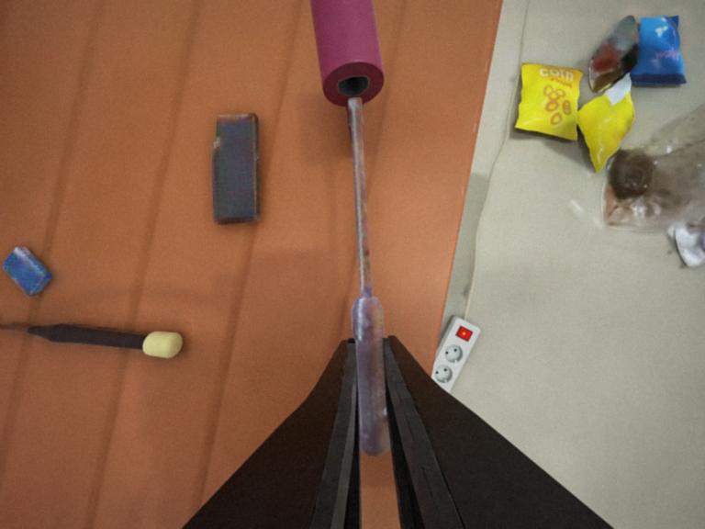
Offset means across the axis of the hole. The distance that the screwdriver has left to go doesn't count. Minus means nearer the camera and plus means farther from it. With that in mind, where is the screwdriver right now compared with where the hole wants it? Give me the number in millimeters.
+5 mm
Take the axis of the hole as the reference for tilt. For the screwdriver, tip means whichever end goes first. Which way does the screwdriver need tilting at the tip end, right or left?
Left
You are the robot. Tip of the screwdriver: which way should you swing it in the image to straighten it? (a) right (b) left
b
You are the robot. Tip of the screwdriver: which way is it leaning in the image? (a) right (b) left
a
